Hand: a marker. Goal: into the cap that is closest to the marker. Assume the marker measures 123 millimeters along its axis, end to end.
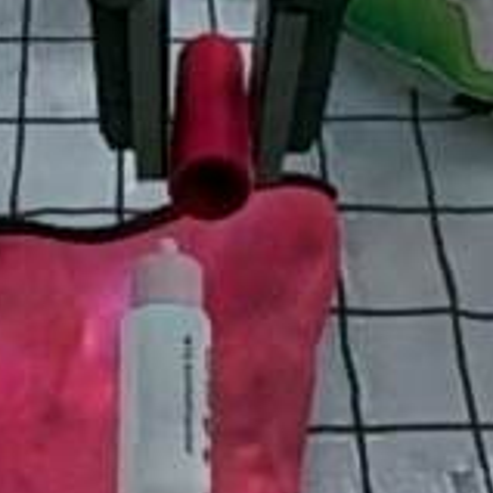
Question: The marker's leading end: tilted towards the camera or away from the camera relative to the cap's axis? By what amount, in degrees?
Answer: Towards, 16°

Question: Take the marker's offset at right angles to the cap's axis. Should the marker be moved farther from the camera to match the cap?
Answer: Yes

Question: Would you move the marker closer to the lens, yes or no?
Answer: No
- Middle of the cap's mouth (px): (210, 190)
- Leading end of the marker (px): (165, 239)
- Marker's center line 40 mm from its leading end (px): (164, 461)
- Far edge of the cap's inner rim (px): (209, 218)
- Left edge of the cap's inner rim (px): (173, 190)
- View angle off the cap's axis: 42°
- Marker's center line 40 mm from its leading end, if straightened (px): (161, 431)
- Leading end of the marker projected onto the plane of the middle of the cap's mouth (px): (167, 152)
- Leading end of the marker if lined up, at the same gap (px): (210, 275)
